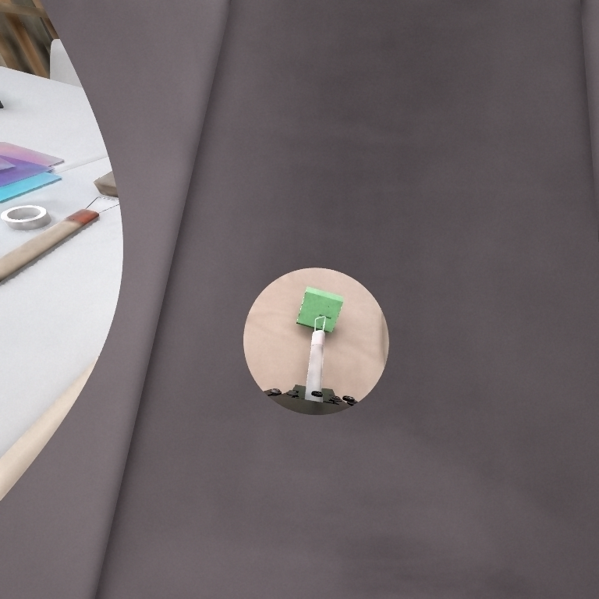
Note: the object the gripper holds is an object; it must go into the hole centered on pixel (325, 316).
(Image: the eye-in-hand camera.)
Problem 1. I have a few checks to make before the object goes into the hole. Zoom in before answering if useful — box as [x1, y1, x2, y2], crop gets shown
[270, 260, 370, 360]
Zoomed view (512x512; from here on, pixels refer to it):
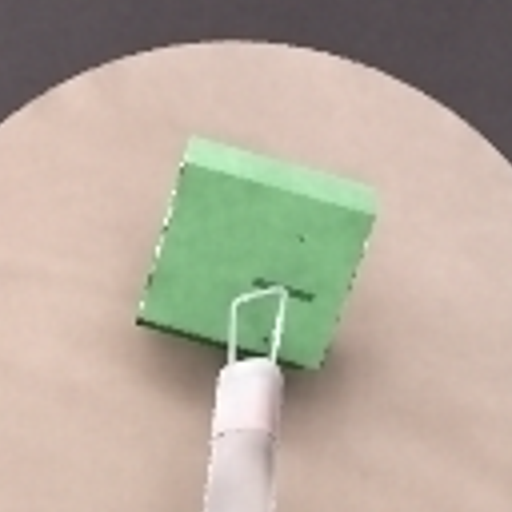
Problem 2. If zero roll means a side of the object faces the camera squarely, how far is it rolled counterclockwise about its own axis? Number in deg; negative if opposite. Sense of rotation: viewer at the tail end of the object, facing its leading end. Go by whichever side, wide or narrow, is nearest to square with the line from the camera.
24
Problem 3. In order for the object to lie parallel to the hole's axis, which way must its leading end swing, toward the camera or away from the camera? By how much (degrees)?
away, 9°
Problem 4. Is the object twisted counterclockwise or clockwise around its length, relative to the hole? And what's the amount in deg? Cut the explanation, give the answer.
counterclockwise, 36°
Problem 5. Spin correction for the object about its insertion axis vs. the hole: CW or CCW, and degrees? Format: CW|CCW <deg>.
CW 36
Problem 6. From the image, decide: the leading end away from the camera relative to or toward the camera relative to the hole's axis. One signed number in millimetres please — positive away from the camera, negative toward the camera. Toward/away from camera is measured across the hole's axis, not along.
0
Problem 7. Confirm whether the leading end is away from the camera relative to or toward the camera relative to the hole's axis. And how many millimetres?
0 mm
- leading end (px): [259, 292]
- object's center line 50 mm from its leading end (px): [245, 454]
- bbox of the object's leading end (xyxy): [234, 284, 285, 299]
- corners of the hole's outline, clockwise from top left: [254, 277], [315, 294], [312, 303], [251, 285]
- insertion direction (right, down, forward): [0.12, -0.38, 0.92]
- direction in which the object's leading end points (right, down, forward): [0.13, -0.53, 0.84]
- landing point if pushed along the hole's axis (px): [259, 289]
